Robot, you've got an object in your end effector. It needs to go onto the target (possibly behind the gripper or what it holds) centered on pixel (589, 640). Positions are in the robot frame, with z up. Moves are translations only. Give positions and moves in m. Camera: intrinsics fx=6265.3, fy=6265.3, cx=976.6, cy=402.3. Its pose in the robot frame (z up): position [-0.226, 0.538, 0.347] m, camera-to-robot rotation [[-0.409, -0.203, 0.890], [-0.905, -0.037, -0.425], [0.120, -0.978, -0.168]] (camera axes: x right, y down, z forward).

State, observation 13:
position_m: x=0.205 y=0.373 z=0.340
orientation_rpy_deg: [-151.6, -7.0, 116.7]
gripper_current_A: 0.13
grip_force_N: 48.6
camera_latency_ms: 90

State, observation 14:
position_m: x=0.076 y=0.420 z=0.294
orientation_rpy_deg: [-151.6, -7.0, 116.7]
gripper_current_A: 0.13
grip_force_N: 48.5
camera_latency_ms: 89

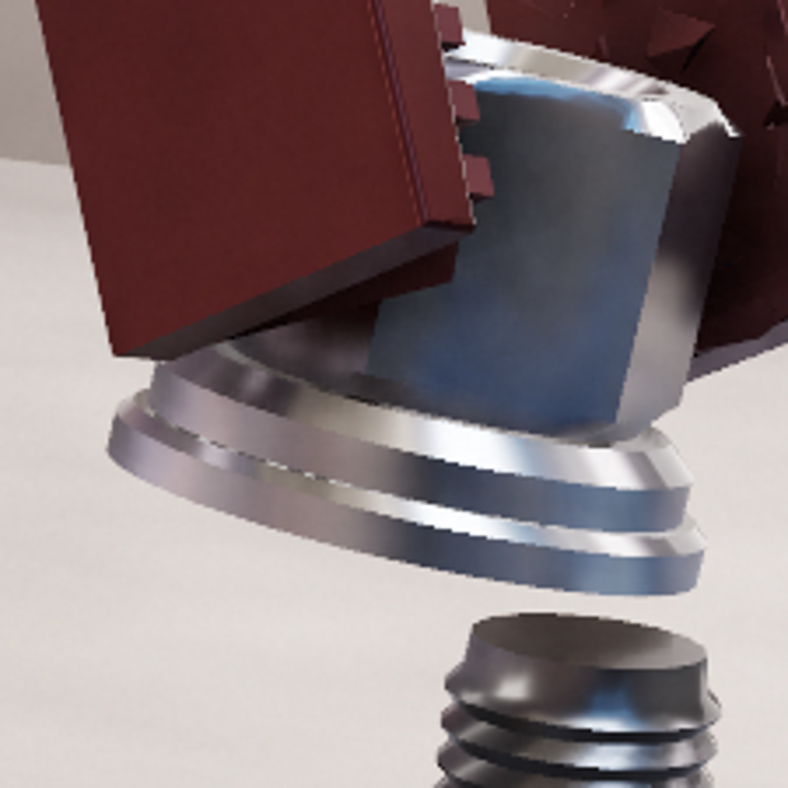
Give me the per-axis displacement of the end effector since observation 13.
x=-0.129 y=0.047 z=-0.046
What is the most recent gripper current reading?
0.13 A
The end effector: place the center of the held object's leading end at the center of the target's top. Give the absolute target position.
x=0.068 y=0.412 z=0.289
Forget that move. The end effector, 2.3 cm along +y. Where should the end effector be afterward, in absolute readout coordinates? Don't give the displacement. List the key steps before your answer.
Now at x=0.076 y=0.420 z=0.294
Move by x=0.000 y=0.023 z=0.000
x: 0.076 + 0.000 = 0.076
y: 0.420 + 0.023 = 0.443
z: 0.294 + 0.000 = 0.294
=> x=0.076 y=0.443 z=0.294
